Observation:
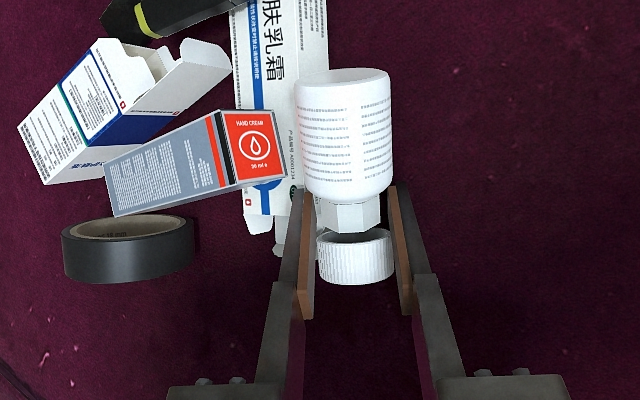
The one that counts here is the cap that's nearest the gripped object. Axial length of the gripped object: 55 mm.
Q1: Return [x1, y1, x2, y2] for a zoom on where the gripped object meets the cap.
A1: [230, 0, 530, 300]
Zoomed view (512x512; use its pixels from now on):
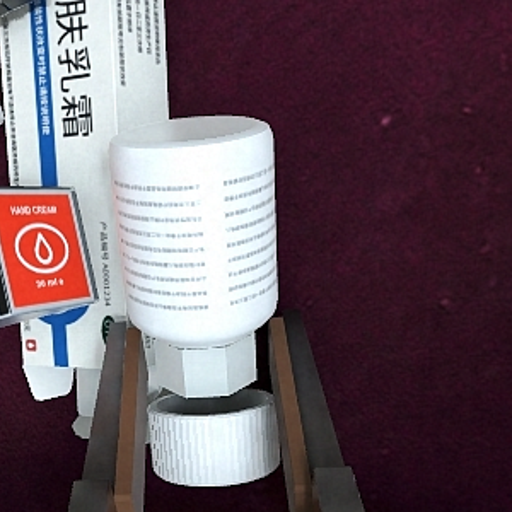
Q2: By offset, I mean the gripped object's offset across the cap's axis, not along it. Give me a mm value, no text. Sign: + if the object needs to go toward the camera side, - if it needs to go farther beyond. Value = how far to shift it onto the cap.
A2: 4.2
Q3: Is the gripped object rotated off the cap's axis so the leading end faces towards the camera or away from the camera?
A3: Away
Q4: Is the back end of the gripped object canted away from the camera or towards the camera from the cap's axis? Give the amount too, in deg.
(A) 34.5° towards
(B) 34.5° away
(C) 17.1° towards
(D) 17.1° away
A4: C
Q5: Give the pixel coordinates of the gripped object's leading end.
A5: [207, 373]
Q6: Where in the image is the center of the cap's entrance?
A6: [211, 401]
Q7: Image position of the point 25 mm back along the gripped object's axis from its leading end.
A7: [199, 271]
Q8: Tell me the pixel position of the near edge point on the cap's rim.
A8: [212, 414]
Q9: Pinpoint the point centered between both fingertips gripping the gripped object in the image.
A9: [206, 346]
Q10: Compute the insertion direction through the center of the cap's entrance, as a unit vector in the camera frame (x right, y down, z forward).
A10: [0.09, 0.99, 0.14]
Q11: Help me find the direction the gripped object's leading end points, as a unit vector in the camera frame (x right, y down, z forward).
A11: [0.10, 0.90, 0.42]
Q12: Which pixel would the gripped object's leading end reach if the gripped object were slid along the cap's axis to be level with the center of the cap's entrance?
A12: [208, 397]
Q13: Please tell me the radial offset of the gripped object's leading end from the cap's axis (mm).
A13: 4.3
